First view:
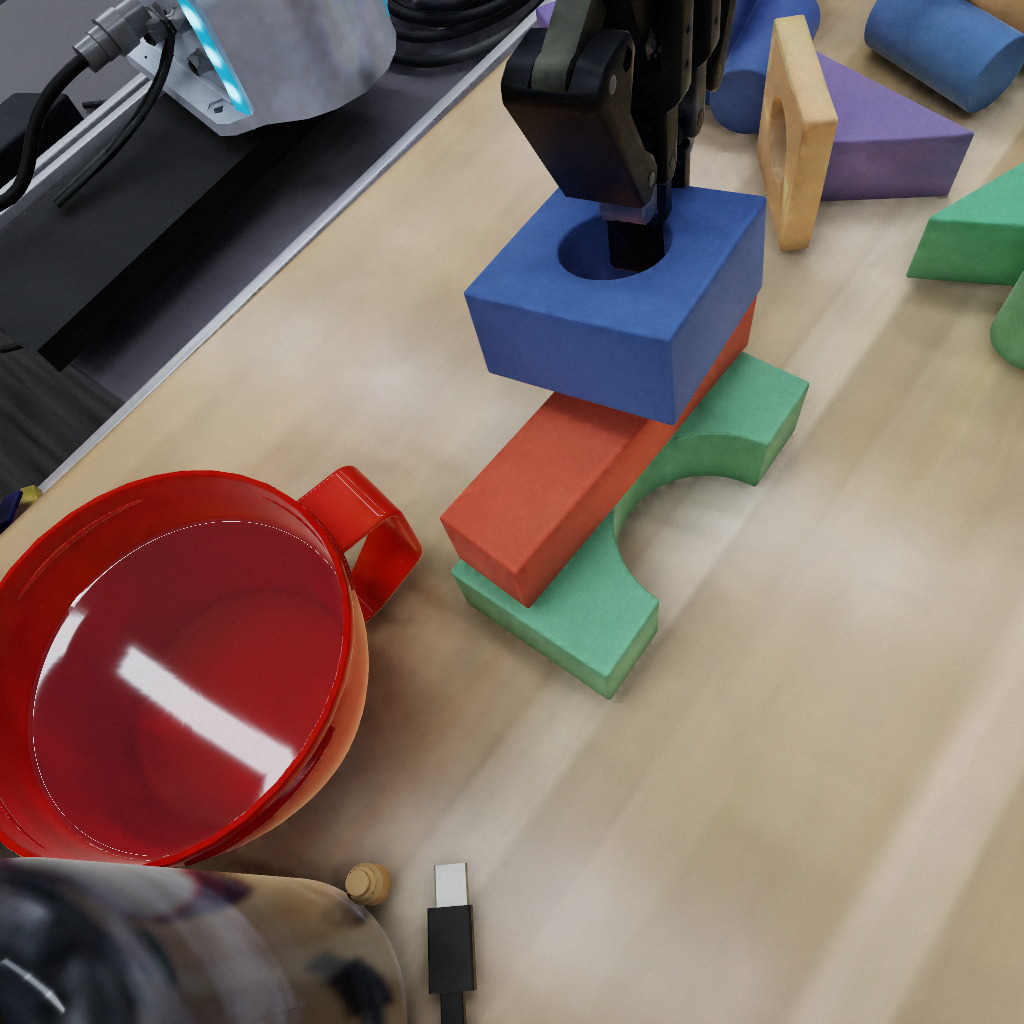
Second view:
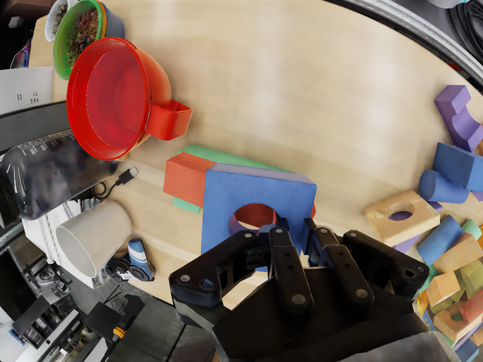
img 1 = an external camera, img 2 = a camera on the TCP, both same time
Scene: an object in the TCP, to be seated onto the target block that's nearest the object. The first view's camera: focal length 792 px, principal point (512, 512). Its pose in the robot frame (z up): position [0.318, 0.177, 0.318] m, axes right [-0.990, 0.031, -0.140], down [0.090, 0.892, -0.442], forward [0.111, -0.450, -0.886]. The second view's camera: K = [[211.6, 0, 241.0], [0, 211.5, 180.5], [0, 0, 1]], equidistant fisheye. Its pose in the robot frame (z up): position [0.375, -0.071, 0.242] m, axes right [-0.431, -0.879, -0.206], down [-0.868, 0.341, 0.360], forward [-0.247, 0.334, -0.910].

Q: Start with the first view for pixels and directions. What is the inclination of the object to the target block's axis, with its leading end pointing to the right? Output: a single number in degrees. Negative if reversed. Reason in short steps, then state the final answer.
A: Leading end at (624, 330)
30 mm back along its center line: (617, 261)
If it were straight, that would be at (623, 272)
The difference has a component of 6.2 px to the left
At about 3.01 px/mm, that's 6.2 / 3.01 = 2.1 mm
Its back end leans asin(2.1 / 30) = 4° that way, so its leading end points to the right
Answer: 4

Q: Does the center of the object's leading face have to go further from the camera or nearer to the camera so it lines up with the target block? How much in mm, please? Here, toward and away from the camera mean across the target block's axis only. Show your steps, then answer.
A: The first view: leading end at (624, 330), target block at (607, 395)
The second view: leading end at (255, 210), target block at (233, 202)
Let g be the gap along the axis, d the offset away from the first view's camera, and s the offset to the right in the first view
s ≈ 7.3 mm
In the first view it looks 23.2 mm out along the axis: 0.57 g + 0.82 d - 0.02 s = 23.2
In the second view it looks -3.0 mm out along the axis: 0.51 g - 0.64 d + 0.58 s = -3.0
Solving: g = 11.5 mm, d = 20.5 mm
Answer: Nearer, 20.5 mm

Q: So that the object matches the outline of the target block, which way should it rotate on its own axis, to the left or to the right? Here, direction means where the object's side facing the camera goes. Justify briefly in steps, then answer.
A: Across its leading end, its midline runs from (539, 309) to (721, 353)
Matched to the target block, that would run from (547, 300) to (713, 364)
So it's rolled about 9° to the right
Answer: Left

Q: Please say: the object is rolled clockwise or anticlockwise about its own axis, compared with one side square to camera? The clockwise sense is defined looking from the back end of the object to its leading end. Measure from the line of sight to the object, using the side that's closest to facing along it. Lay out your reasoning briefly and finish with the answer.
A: Across its leading end, its midline runs from (539, 309) to (721, 353)
Square to the camera, that would run from (524, 345) to (729, 314)
So it's rolled about 32° clockwise
Answer: Clockwise

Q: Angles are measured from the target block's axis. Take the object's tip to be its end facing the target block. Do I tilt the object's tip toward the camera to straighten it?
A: No.
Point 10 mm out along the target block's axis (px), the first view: (606, 379)
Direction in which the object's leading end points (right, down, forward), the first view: [0.20, 0.60, 0.77]
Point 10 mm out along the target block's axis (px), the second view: (231, 208)
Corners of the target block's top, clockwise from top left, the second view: (166, 160), (317, 211), (301, 242), (162, 193)
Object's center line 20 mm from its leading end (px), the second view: (255, 219)
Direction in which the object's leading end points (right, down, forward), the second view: [0.06, -0.24, 0.97]
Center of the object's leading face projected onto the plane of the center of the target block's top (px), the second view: (257, 204)
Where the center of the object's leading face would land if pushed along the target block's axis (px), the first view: (625, 349)

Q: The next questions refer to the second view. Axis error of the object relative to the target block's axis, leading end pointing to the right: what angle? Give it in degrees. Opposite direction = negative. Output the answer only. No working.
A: -5
